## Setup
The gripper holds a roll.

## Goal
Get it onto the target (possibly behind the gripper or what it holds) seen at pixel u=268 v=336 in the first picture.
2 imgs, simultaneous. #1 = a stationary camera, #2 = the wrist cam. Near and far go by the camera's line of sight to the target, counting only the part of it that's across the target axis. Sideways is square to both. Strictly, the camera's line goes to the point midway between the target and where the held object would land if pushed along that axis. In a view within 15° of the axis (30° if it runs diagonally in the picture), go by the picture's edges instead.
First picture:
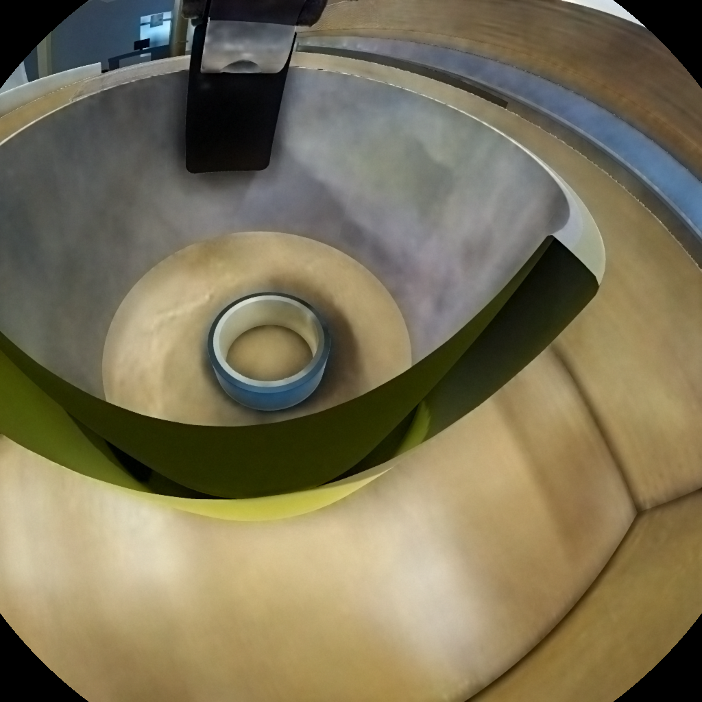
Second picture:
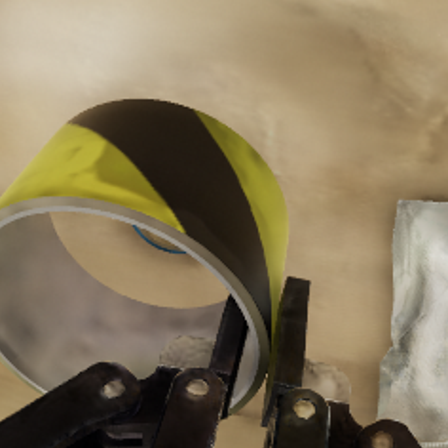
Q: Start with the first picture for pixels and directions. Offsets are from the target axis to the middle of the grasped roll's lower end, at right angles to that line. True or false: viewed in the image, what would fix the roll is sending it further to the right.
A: True
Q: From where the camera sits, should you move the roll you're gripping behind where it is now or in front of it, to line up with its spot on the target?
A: Behind
